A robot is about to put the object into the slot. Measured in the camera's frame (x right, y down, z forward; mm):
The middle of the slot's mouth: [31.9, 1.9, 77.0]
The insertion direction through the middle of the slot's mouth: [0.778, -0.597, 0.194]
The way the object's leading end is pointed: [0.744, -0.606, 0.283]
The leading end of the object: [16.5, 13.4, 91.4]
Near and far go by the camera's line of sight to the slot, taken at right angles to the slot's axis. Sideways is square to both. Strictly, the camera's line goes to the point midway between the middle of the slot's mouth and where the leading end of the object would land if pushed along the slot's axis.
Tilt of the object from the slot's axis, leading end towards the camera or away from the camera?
away
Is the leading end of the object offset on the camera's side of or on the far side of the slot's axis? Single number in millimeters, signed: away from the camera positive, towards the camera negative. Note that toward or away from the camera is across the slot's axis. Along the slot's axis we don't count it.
17
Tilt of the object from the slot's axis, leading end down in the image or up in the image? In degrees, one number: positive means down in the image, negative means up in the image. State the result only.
-3
